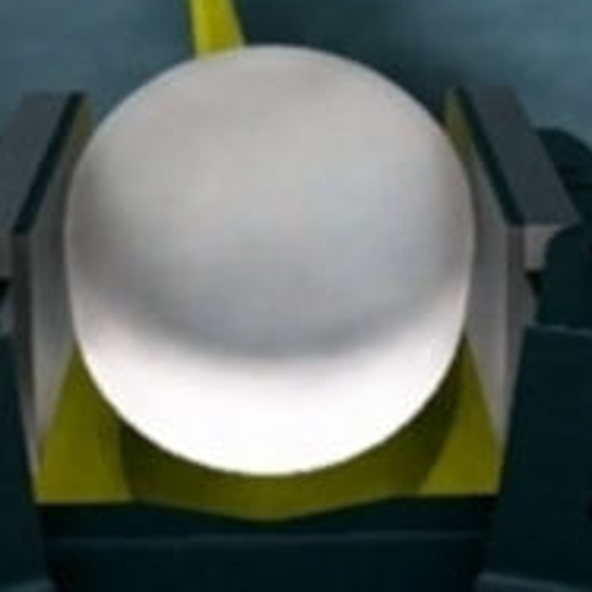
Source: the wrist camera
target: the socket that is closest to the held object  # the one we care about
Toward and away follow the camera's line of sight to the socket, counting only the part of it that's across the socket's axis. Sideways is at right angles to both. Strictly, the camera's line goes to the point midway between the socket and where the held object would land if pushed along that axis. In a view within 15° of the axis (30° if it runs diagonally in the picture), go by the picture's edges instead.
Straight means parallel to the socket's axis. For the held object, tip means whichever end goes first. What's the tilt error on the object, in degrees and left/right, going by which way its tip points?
13.9° left
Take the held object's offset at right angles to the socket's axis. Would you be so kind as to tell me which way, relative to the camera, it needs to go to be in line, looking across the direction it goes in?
Toward the camera
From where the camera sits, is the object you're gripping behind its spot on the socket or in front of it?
Behind
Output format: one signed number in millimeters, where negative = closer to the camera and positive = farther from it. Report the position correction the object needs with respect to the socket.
-0.8
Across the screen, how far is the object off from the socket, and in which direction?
3.6 mm to the right
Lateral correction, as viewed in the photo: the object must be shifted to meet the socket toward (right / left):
Left
